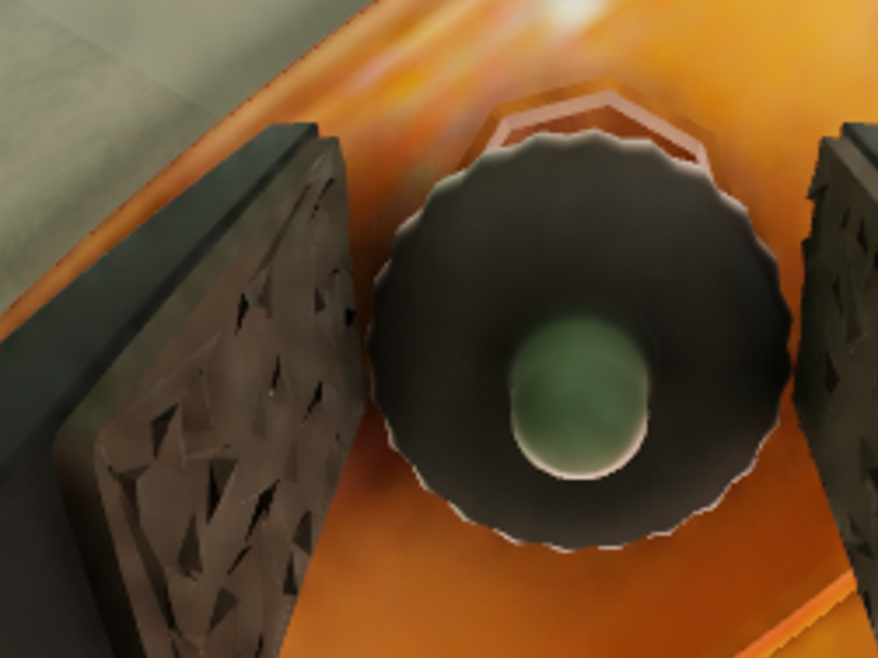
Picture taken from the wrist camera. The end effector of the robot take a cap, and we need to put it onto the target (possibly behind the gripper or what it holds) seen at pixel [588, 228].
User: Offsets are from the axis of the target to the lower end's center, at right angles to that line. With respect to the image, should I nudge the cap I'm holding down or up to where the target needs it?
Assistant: up
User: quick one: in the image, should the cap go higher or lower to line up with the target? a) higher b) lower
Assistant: a
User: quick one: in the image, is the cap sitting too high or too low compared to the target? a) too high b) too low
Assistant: b
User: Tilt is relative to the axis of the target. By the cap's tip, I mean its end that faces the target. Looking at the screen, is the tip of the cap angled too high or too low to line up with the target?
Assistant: Too high
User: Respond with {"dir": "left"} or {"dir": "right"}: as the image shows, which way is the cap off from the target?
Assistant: {"dir": "left"}
